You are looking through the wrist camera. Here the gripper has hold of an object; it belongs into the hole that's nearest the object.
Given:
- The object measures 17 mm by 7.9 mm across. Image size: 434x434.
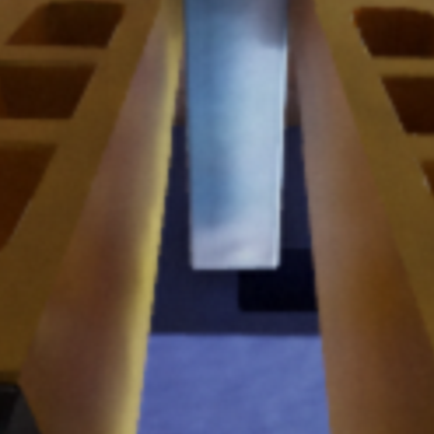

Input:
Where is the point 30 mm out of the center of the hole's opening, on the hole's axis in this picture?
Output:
(289, 182)

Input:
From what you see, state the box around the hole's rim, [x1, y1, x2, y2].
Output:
[237, 247, 337, 312]

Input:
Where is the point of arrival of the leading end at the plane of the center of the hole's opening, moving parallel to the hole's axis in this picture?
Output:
(234, 309)

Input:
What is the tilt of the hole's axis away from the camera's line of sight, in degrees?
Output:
29 degrees

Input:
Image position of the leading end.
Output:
(234, 247)

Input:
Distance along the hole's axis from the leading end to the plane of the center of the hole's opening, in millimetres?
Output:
20 mm

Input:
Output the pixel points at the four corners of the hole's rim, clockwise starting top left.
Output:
(237, 247), (328, 248), (337, 312), (237, 312)

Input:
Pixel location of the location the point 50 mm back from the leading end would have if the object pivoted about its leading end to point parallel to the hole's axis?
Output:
(233, 50)

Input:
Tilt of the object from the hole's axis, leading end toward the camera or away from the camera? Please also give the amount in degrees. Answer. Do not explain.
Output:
0 degrees

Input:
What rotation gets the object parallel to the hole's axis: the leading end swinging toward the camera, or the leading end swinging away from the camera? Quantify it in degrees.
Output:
0 degrees

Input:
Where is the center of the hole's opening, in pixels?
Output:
(285, 278)

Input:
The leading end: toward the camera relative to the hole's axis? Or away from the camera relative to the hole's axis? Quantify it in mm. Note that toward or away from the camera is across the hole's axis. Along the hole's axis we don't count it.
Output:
toward, 6 mm

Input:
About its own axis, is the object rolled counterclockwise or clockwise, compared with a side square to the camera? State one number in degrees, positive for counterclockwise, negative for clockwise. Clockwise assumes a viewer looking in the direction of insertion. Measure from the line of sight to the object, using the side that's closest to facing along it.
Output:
1

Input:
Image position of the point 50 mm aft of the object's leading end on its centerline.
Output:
(235, 48)
